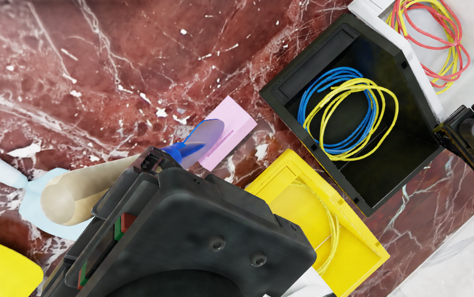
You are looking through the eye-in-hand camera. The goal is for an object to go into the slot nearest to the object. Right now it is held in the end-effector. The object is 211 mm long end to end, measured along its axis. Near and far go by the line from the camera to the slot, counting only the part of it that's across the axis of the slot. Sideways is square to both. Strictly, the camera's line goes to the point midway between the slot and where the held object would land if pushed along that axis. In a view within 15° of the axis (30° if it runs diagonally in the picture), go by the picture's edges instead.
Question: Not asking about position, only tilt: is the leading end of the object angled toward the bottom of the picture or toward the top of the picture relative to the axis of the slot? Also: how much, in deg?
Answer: Up, 15°
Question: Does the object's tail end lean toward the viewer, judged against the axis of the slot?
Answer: Yes
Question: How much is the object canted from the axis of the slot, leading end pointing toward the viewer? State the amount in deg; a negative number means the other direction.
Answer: -22
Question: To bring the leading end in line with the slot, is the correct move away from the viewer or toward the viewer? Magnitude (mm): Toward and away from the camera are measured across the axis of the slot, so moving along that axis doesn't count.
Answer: Away, 1 mm
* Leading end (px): (215, 141)
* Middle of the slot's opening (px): (220, 143)
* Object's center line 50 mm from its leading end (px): (196, 147)
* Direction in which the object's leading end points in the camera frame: [0.25, -0.11, 0.96]
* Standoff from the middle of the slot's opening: 10 mm
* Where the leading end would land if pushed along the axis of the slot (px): (220, 145)
